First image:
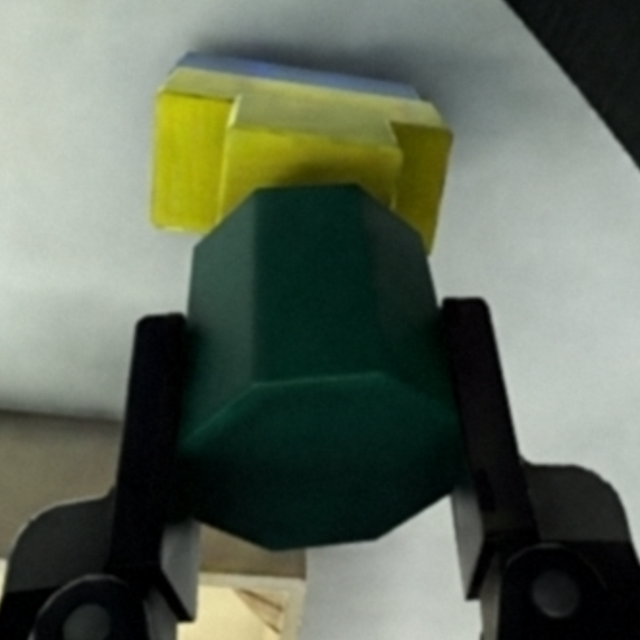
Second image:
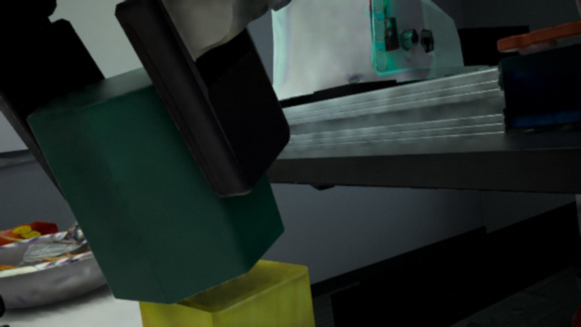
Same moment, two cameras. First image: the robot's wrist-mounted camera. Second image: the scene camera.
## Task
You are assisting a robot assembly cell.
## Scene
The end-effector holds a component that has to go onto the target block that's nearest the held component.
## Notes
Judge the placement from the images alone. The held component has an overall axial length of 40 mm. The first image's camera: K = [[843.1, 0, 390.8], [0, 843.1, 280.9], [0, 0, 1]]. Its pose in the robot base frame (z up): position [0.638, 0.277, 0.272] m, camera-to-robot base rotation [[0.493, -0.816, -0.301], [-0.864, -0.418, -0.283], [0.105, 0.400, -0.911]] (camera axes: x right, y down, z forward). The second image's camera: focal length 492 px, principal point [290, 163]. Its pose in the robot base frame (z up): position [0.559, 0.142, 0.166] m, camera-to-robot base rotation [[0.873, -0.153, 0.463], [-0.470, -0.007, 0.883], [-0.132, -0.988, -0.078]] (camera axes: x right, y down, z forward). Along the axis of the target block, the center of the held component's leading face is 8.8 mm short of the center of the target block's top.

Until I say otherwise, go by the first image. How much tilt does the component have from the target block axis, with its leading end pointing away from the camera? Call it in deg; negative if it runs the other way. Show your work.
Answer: If it were straight, the component would be seen about 23° from end-on
It's seen about 41° from end-on
Its rear end leans 41 - 23 = 18° away from the camera, so its leading end points toward the camera
Answer: -18
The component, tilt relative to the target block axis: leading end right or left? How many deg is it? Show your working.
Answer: Leading end at [309, 275]
30 mm back along its center line: [317, 413]
If it were straight, that would be at [313, 362]
The difference has a component of 2.6 px right
At about 7.25 px/mm, that's 2.6 / 7.25 = 0.4 mm
Its rear end leans asin(0.4 / 30) = 1° that way, so its leading end points left
Answer: left, 1°
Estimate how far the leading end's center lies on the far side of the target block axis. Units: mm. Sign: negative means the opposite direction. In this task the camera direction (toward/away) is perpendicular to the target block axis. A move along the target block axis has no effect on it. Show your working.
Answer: The first image: leading end at [309, 275], target block at [305, 219]
The second image: leading end at [199, 249], target block at [222, 277]
Let g be the gap along the axis, d the offset away from the first image's camera, and s the offset to the right in the first image
s ≈ 0.4 mm
In the first image it looks 9.3 mm out along the axis: 0.33 g + 0.94 d = 9.3
In the second image it looks 7.0 mm out along the axis: 0.96 g - 0.21 d - 0.19 s = 7.0
Solving: g = 8.9 mm, d = 6.8 mm
Answer: 6.8
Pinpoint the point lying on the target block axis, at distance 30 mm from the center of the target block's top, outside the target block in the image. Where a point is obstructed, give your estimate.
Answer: [307, 290]
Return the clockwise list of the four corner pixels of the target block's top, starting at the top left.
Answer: [225, 121], [407, 149], [376, 307], [207, 287]
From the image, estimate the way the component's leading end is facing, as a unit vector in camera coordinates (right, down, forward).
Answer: [-0.11, -0.66, 0.75]
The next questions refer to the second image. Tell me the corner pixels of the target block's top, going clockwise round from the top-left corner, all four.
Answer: [133, 290], [229, 254], [312, 264], [213, 310]
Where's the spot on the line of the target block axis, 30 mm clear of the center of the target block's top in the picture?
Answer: [204, 152]
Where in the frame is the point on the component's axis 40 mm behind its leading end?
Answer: [131, 79]
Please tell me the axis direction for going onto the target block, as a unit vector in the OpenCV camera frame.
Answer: [0.13, 0.99, 0.08]
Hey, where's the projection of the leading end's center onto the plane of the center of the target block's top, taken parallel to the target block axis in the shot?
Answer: [205, 287]
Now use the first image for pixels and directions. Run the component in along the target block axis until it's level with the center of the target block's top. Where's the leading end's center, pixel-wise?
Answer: [308, 255]
